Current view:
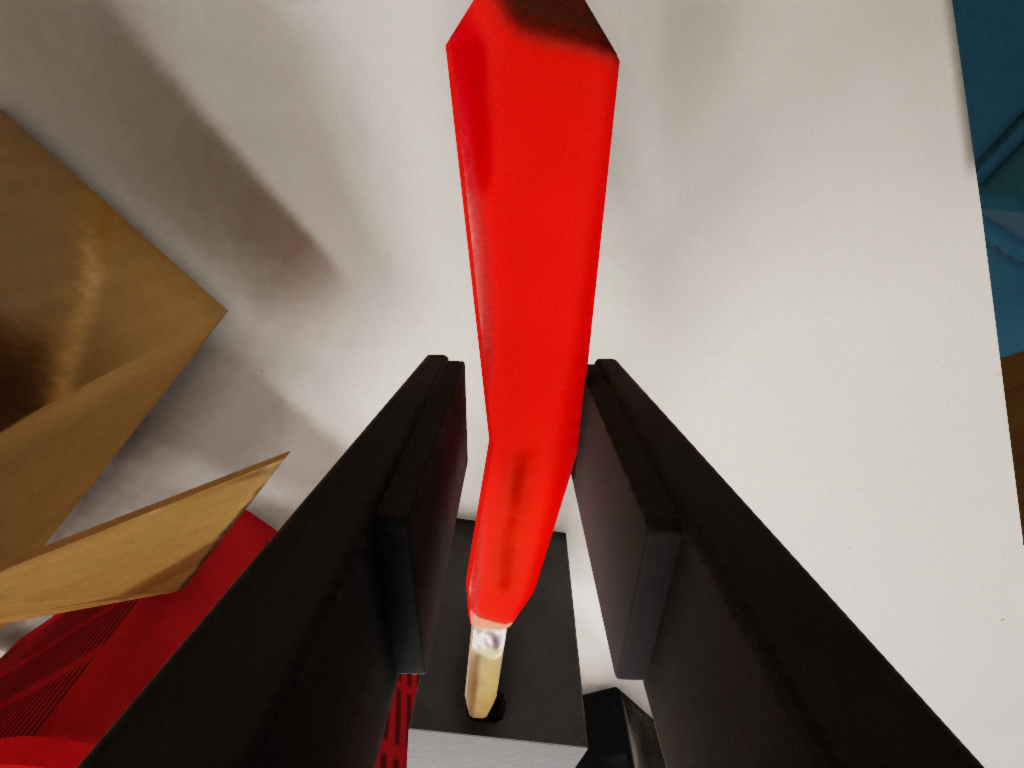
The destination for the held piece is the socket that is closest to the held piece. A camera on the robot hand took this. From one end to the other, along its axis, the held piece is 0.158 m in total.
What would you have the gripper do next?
Swing the held piece's rear end 5 degrees right and 6 degrees toward the camera, pivoting on its leading end. Move the held piece 2 mm right and 2 mm away from the camera. Then push it straight in.

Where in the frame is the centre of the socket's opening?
[485, 704]

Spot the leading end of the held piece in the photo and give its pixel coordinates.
[478, 710]

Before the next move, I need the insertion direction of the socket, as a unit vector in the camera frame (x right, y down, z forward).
[-0.16, 0.85, 0.51]

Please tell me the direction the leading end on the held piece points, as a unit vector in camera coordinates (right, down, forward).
[-0.09, 0.91, 0.40]

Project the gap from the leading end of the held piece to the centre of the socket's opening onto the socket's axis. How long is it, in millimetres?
1 mm

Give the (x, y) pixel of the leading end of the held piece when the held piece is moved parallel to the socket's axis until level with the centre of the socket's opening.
[478, 712]

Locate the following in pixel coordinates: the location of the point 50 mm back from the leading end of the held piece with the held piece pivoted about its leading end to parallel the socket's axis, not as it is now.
[502, 618]

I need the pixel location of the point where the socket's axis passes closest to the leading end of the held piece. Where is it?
[486, 703]
